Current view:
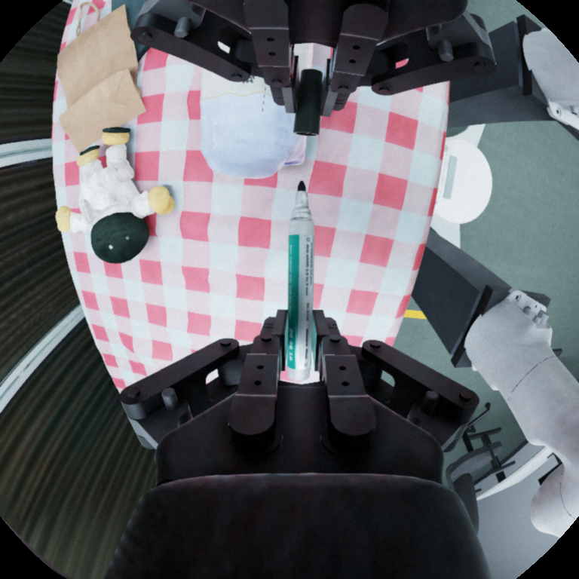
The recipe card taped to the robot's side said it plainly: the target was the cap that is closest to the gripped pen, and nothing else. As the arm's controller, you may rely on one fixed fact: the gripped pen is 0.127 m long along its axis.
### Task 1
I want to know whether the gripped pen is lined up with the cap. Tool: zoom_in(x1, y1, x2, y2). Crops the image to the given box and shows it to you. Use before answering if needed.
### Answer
zoom_in(230, 100, 370, 240)
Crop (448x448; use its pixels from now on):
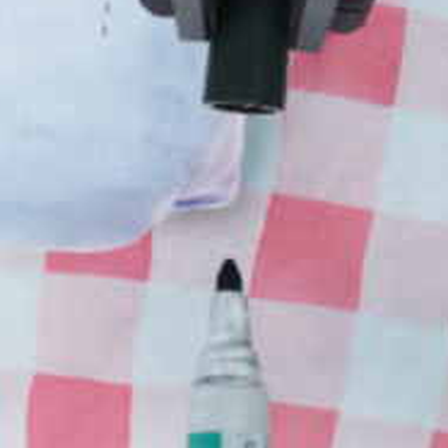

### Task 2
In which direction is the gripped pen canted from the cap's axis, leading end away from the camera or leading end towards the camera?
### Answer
away

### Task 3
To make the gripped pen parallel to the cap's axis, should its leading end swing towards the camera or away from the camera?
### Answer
towards

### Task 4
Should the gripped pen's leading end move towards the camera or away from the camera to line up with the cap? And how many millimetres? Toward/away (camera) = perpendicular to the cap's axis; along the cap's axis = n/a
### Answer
Can't tell exactly from this view: probably between 13.0 mm towards and 5.0 mm away. I'd look again from closer, or from another side.

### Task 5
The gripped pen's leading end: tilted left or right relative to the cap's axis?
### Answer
left

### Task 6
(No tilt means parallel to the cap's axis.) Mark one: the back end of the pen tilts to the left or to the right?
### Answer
right

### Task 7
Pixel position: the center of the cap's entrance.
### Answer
(243, 109)

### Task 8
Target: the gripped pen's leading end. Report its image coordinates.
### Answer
(229, 259)

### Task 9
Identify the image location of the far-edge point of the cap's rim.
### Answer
(243, 112)

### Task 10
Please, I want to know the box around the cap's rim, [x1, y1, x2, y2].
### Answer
[210, 104, 276, 113]

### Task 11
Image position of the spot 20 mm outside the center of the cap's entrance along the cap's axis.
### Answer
(234, 206)

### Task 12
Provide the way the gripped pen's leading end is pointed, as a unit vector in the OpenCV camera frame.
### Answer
[0.01, -0.99, -0.10]

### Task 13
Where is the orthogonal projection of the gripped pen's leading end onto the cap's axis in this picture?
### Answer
(229, 258)

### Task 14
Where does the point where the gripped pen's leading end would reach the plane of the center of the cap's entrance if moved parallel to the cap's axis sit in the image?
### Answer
(243, 108)
